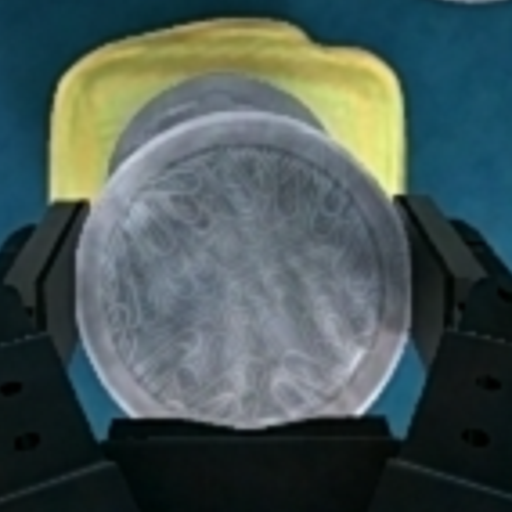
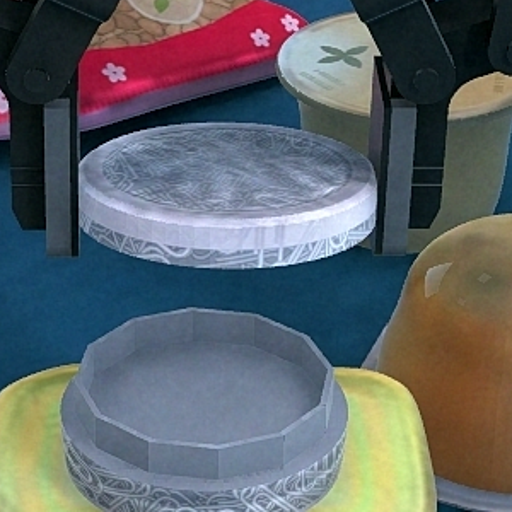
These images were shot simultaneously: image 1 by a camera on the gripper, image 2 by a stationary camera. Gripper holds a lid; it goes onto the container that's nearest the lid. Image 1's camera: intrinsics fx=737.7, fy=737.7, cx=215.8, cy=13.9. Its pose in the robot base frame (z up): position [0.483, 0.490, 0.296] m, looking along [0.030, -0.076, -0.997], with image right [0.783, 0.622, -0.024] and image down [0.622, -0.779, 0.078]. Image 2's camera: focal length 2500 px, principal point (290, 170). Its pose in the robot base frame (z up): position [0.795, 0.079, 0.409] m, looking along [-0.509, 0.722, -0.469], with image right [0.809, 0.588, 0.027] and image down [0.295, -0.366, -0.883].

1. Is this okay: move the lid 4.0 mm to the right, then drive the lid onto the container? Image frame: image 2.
Not yet. That move goes the wrong way. Tilt the lid's rear end 8° toward the viewer, pivoting on its leading end. Shift the lid 4.0 mm to the left. Then slide it straight on.
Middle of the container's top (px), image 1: (224, 205)
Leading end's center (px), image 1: (242, 270)
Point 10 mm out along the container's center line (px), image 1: (223, 219)
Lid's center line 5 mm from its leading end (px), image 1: (242, 278)
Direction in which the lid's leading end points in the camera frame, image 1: [0.02, 0.07, 1.00]
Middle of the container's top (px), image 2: (205, 374)
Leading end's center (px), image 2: (226, 212)
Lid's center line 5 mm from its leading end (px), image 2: (227, 190)
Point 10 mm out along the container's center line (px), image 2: (205, 335)
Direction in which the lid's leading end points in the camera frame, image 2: [-0.02, 0.94, 0.33]
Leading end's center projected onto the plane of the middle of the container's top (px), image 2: (223, 373)
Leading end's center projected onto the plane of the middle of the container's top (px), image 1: (240, 203)
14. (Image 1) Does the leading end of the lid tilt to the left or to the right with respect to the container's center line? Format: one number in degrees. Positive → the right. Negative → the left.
0
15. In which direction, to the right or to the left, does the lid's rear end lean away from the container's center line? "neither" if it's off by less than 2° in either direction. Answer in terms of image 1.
neither
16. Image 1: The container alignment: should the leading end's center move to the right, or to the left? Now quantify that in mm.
Left, 4.0 mm
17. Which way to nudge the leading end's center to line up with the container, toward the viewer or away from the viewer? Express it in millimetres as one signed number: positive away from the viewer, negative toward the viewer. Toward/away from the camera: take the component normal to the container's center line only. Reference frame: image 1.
0.5
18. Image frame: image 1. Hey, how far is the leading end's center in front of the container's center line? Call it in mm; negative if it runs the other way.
0.5
